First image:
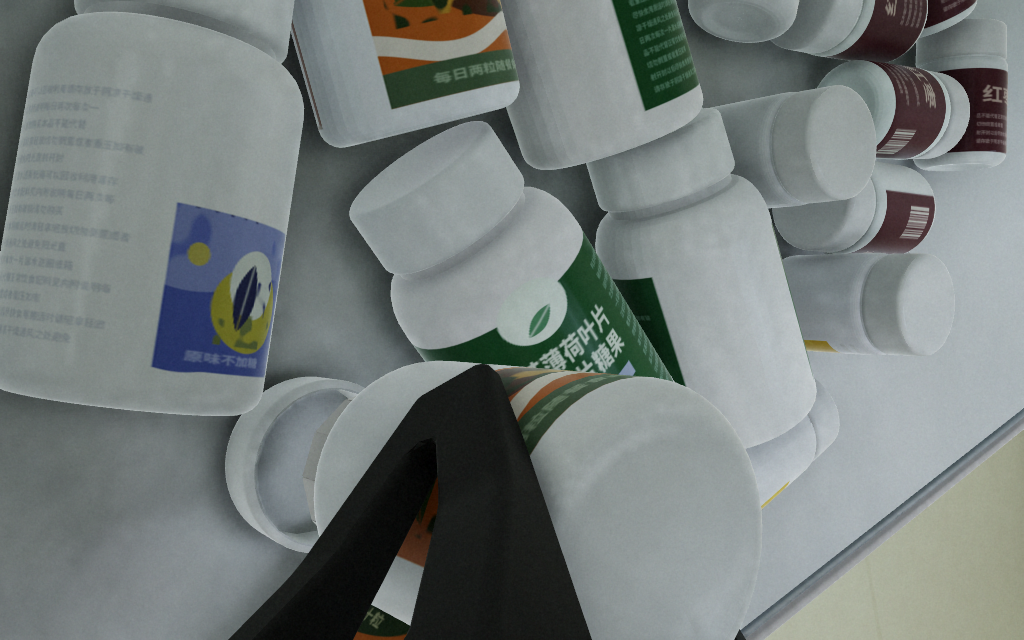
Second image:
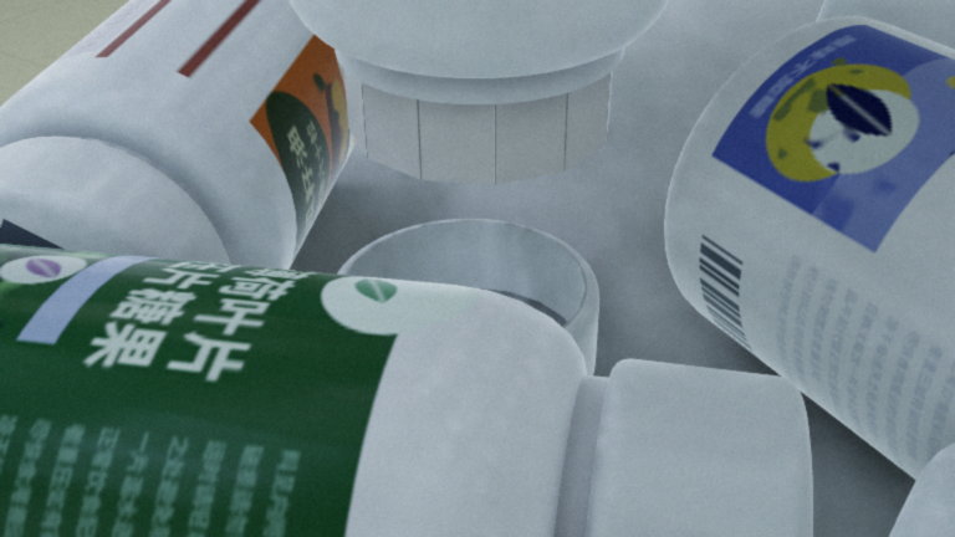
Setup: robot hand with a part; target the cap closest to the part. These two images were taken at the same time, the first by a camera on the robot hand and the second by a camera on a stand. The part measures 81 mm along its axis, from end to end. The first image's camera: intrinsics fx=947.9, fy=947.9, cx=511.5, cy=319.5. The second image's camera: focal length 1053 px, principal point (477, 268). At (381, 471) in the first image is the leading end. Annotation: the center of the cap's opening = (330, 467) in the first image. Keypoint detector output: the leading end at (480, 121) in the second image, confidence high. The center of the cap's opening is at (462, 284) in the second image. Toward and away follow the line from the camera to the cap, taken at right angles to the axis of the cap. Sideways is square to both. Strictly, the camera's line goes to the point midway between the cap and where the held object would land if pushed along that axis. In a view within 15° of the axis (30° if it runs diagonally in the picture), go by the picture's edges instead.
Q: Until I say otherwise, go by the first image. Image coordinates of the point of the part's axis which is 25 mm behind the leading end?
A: (445, 490)
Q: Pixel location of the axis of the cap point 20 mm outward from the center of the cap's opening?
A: (372, 481)
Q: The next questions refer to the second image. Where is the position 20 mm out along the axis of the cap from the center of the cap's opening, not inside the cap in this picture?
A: (456, 162)
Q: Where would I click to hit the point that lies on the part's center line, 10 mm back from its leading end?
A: (479, 49)
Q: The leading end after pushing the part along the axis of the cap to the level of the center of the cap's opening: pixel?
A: (486, 289)
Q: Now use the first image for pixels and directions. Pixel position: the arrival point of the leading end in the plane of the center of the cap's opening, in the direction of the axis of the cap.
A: (323, 453)
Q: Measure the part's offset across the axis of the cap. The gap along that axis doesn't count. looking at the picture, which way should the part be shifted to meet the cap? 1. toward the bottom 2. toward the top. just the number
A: 1
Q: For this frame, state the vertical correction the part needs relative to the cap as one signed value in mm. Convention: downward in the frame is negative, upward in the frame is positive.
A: -2 mm
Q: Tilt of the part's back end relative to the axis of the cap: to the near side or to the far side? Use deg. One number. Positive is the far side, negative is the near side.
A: -1
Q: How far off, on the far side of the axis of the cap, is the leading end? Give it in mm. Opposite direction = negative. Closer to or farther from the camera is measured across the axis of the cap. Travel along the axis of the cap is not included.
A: -3
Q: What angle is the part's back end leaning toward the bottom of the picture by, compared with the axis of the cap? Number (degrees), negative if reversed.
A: -1
